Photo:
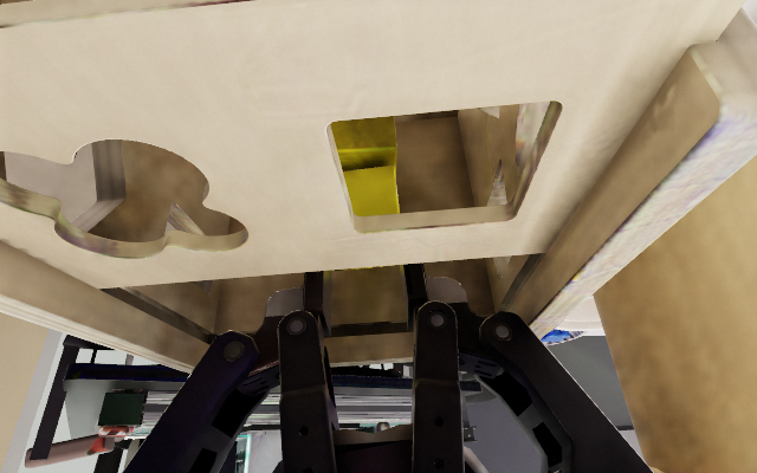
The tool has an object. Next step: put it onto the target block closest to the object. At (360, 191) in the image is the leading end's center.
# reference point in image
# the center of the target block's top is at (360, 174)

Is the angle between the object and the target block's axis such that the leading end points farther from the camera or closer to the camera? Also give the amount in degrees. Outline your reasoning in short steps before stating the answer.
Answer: Leading end at (360, 191)
10 mm back along its center line: (361, 212)
If it were straight, that would be at (361, 212)
The difference has a component of 0.1 px closer to the camera
At about 1.33 px/mm, that's 0.1 / 1.33 = 0.1 mm
Its tail end leans asin(0.1 / 10) = 1° that way, so its leading end points farther from the camera
Answer: 1 deg farther
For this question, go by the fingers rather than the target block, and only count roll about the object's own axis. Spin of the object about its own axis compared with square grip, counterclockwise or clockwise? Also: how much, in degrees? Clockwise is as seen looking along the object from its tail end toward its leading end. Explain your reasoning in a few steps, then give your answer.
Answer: Across its leading end, its midline runs from (325, 195) to (396, 186)
Square in the fingers, that would run from (324, 193) to (396, 189)
So it's rolled about 6° counterclockwise
Answer: 6 deg counterclockwise
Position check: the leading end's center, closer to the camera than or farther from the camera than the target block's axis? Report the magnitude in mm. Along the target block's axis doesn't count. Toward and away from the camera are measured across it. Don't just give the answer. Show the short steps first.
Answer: Leading end at (360, 191), target block at (360, 174)
Gap along the axis ≈ 5.6 mm
Pushed straight on, it lands at (360, 179)
Its miss has a component of 5.9 px farther from the camera
Scale that way ≈ 1.47 px/mm
Offset = 5.9 / 1.47 = 4.0 mm
Answer: 4.0 mm farther
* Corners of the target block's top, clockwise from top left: (319, 152), (397, 148), (395, 192), (328, 195)
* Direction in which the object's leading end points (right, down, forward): [-0.06, -0.88, 0.48]
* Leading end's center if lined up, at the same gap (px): (361, 185)
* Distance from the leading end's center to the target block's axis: 4.0 mm
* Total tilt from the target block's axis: 1 deg
